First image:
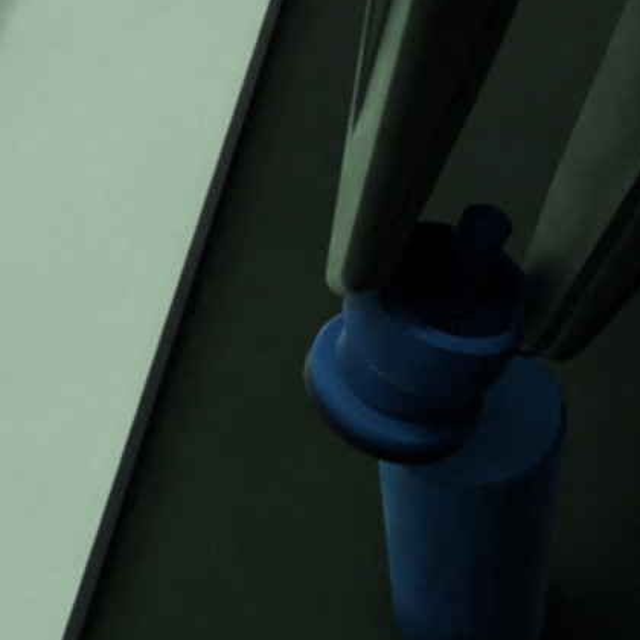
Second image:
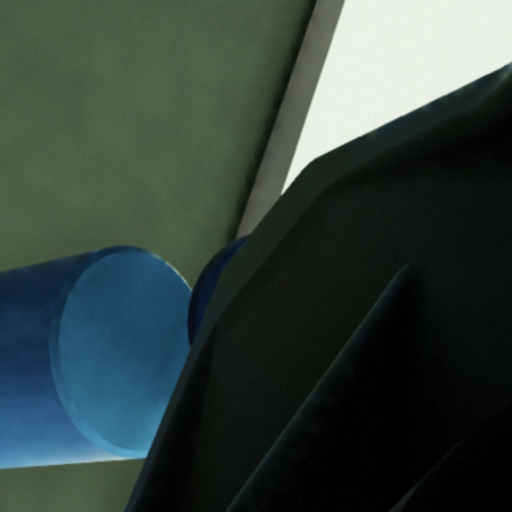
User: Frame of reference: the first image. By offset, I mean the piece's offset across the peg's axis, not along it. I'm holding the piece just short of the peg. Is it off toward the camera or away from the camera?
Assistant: It's off toward the camera.
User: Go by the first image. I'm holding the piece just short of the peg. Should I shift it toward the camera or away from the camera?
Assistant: I should shift it away from the camera.
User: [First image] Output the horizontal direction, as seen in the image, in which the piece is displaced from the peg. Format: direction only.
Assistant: left
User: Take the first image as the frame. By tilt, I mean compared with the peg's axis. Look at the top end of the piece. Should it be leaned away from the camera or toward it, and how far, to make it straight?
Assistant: Toward the camera, 9.1 degrees
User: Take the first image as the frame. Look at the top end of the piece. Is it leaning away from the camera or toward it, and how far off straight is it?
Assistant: Away from the camera, 9.1 degrees
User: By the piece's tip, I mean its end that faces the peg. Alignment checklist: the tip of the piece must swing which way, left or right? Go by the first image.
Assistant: right
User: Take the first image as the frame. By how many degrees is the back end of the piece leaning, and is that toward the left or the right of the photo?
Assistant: 21.0°, toward the right.
